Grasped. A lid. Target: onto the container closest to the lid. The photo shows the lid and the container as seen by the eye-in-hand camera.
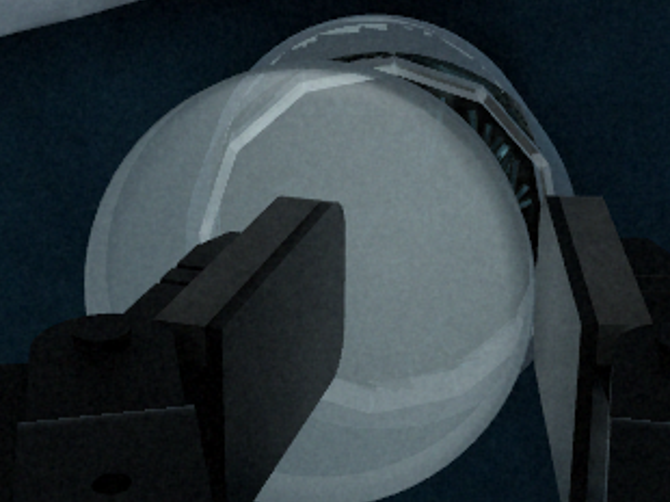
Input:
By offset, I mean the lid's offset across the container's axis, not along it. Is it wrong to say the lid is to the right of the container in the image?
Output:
Yes
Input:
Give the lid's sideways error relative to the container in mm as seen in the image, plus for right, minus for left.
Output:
-9 mm
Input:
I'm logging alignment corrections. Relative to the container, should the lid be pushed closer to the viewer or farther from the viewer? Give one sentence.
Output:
It should be pushed closer to the viewer.
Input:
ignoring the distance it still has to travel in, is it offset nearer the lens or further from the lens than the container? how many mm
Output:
further from the lens, 2 mm
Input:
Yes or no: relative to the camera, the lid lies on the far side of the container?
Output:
Yes
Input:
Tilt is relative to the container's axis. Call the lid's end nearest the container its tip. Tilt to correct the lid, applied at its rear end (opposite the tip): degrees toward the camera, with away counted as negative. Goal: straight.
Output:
-7°
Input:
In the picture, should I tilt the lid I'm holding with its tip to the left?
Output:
Yes
